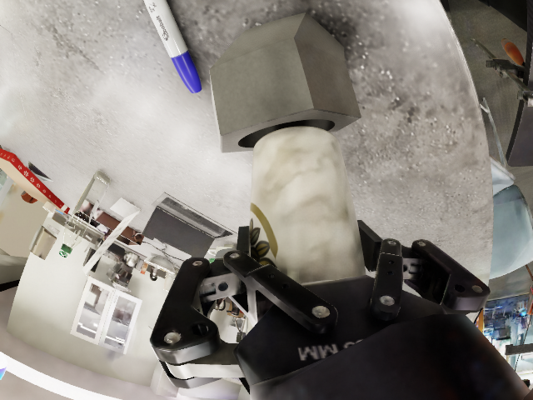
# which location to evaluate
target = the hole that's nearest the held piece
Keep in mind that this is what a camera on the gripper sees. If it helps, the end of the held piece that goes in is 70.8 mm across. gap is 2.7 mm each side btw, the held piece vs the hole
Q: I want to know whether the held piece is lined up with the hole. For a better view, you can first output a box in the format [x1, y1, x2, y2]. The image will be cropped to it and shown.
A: [180, 90, 410, 320]
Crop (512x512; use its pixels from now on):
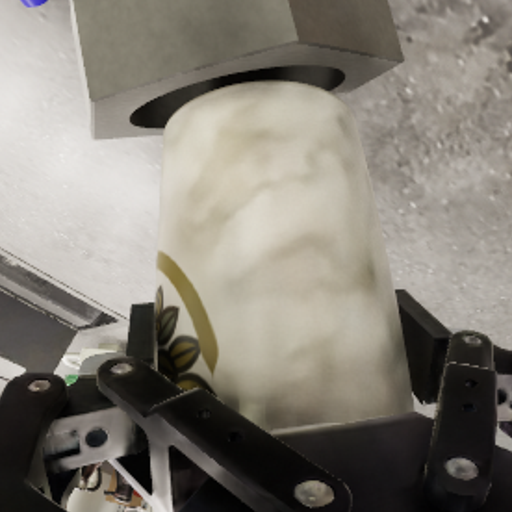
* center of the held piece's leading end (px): (258, 127)
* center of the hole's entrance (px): (237, 100)
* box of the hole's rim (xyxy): [129, 65, 345, 128]
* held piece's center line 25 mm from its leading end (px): (265, 195)
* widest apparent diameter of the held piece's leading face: 186 px
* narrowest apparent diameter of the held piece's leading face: 86 px
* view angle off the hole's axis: 78°
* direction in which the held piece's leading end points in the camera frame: [-0.05, -0.96, 0.26]
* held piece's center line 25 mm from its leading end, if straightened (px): (273, 198)
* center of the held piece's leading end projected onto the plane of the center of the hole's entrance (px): (251, 97)
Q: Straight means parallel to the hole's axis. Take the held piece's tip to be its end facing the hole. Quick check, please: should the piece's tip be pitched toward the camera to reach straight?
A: Yes
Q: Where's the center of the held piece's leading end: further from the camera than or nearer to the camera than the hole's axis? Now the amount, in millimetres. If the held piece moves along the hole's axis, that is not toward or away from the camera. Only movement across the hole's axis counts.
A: Can't tell exactly from this view: probably between 12.0 mm nearer and 2.0 mm further. A closer look or another angle would help.
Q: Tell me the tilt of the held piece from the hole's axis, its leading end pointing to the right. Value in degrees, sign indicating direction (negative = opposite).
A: 6
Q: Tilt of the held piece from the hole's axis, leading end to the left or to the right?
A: right
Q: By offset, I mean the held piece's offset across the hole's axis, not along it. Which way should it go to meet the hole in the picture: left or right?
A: Left
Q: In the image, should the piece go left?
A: Yes
